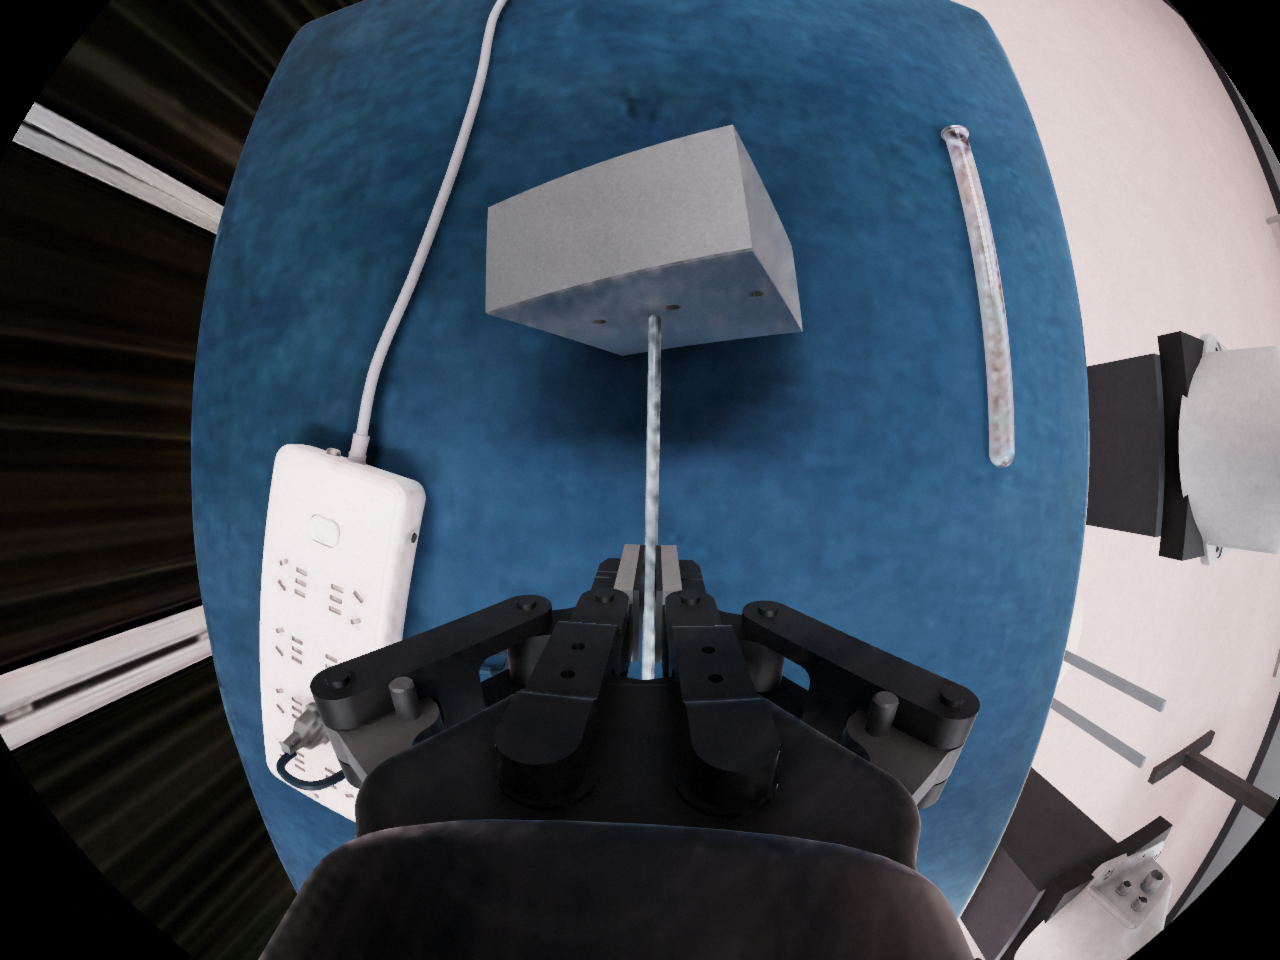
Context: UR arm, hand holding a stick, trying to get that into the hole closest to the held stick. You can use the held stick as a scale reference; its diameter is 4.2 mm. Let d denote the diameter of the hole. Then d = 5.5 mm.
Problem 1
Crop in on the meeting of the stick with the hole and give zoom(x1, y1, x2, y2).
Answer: zoom(590, 280, 710, 400)
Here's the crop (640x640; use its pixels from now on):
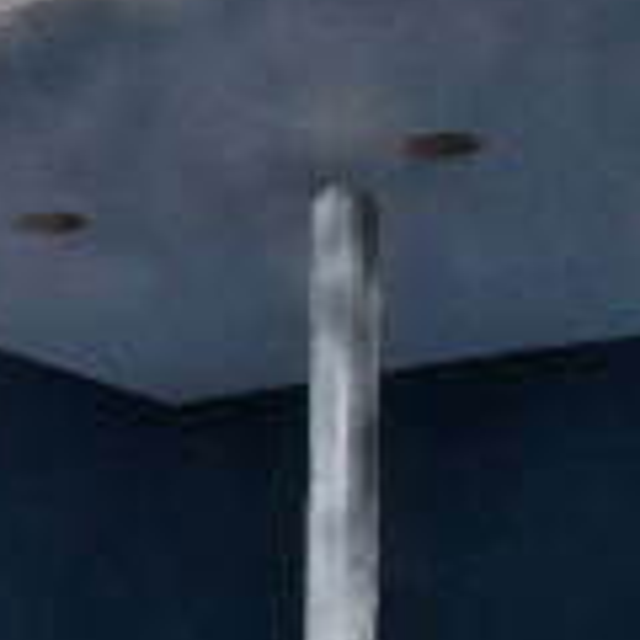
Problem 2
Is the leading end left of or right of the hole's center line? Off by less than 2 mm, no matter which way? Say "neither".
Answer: left
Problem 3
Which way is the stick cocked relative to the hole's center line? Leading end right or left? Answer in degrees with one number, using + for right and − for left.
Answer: 4
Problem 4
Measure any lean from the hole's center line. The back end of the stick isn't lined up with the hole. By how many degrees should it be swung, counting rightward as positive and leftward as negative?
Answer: +4°
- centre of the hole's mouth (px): (440, 146)
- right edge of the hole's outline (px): (484, 143)
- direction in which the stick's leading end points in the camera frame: [0.02, -1.00, 0.01]
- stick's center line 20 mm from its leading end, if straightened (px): (367, 495)
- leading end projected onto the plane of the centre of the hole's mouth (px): (345, 166)
